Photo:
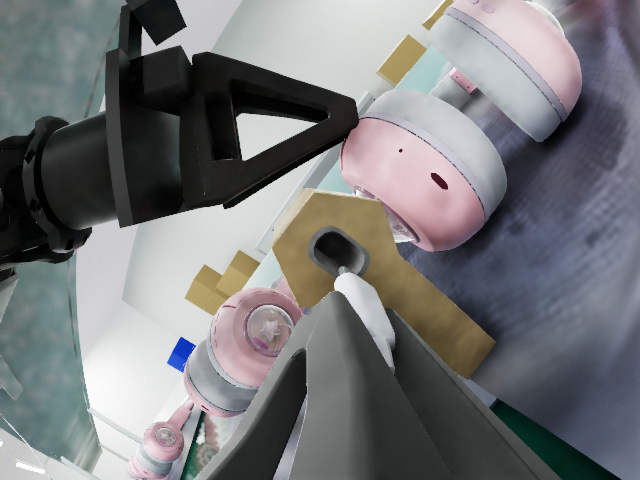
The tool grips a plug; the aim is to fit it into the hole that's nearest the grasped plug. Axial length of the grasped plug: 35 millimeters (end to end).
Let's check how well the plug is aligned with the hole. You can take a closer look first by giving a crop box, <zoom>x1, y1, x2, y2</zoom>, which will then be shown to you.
<zoom>260, 210, 440, 390</zoom>
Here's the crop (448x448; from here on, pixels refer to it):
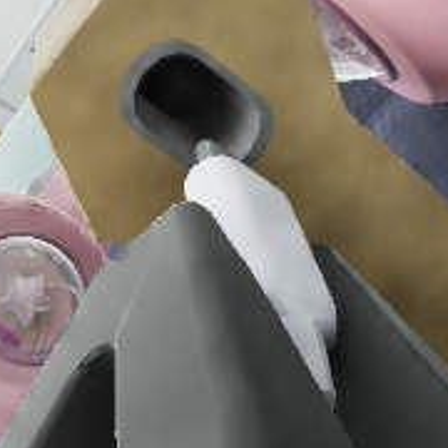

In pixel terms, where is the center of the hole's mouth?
(198, 113)

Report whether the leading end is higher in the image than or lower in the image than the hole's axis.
lower

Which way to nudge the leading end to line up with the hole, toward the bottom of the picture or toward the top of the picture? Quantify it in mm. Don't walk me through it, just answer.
up, 5.0 mm

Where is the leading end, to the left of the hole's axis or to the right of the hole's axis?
right

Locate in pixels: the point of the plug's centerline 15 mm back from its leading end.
(254, 246)

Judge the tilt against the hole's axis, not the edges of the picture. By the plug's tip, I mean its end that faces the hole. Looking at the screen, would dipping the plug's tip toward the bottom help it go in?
Yes

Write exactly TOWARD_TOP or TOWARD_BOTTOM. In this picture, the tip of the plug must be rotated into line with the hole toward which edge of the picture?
TOWARD_BOTTOM

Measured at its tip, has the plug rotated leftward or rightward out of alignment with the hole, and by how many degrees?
Rightward, 3°

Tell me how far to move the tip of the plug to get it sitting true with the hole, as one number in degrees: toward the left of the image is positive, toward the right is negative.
3°

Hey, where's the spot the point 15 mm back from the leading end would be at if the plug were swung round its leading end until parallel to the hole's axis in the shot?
(264, 217)

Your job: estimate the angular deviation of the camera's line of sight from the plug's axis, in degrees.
32°

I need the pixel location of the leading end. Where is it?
(226, 164)

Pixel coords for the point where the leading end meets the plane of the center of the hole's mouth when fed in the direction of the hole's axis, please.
(220, 155)

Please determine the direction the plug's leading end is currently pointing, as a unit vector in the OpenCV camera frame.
[-0.08, -0.39, 0.92]

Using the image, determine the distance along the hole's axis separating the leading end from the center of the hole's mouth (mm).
2.9 mm
